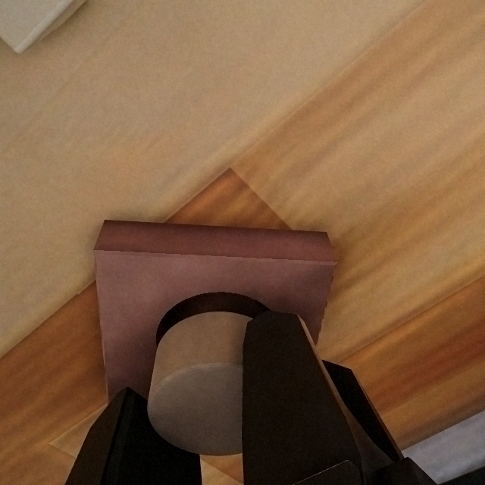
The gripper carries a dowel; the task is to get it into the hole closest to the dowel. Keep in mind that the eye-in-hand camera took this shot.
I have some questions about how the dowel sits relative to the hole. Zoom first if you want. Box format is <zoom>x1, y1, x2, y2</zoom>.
<zoom>120, 200, 370, 450</zoom>
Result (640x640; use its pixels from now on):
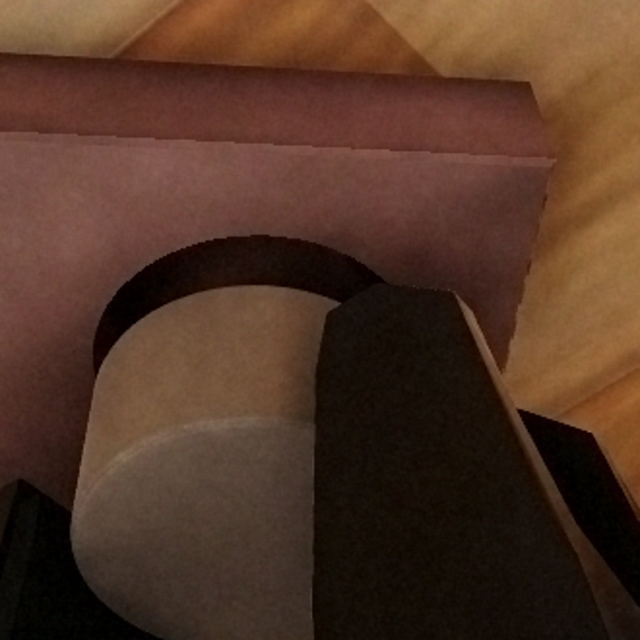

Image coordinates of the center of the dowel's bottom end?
(256, 404)

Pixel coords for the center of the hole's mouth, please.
(255, 361)

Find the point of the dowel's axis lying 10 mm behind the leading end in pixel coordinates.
(253, 500)

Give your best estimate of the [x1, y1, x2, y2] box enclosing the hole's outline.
[92, 235, 416, 469]

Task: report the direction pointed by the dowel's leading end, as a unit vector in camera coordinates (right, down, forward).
[-0.02, -0.54, 0.84]

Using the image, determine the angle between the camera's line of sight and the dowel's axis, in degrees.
46

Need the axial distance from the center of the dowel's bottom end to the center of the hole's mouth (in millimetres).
3.4

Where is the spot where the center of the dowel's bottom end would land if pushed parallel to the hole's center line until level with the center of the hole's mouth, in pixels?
(256, 374)

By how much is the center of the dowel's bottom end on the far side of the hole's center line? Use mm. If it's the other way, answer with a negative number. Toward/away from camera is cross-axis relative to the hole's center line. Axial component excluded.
1.6

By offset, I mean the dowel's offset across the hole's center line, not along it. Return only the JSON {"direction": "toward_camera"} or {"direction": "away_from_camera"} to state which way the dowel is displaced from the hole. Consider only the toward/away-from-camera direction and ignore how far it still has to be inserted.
{"direction": "away_from_camera"}
